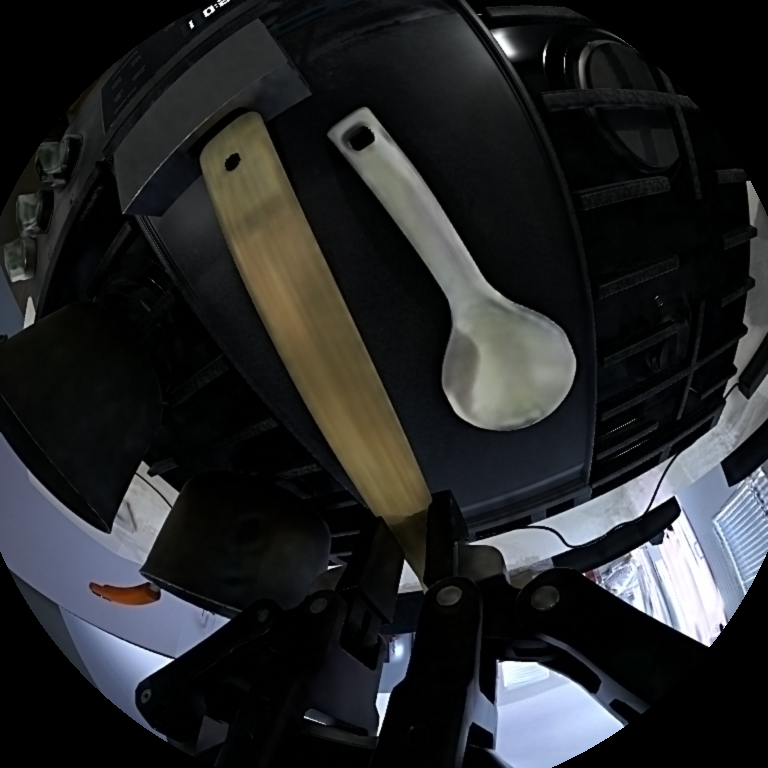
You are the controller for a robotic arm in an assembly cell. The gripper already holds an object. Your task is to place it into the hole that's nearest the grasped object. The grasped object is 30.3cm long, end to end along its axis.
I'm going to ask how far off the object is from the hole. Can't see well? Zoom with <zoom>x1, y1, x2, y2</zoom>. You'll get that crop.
<zoom>50, 40, 360, 350</zoom>
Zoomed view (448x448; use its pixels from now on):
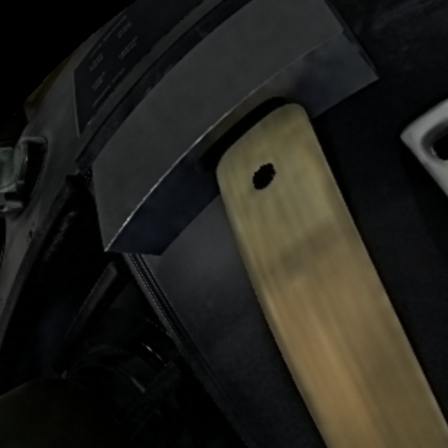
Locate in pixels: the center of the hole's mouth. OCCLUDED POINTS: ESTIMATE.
(238, 134)
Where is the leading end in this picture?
(255, 134)
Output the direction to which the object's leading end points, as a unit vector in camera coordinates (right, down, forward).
[-0.43, -0.89, -0.18]
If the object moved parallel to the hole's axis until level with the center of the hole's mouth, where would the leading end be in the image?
(252, 128)
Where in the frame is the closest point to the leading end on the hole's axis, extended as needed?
(240, 140)
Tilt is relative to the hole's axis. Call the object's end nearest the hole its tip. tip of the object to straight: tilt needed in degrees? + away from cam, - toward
-4°
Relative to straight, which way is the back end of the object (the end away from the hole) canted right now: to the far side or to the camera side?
Camera side
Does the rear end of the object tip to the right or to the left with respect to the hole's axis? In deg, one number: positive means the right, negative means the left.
0
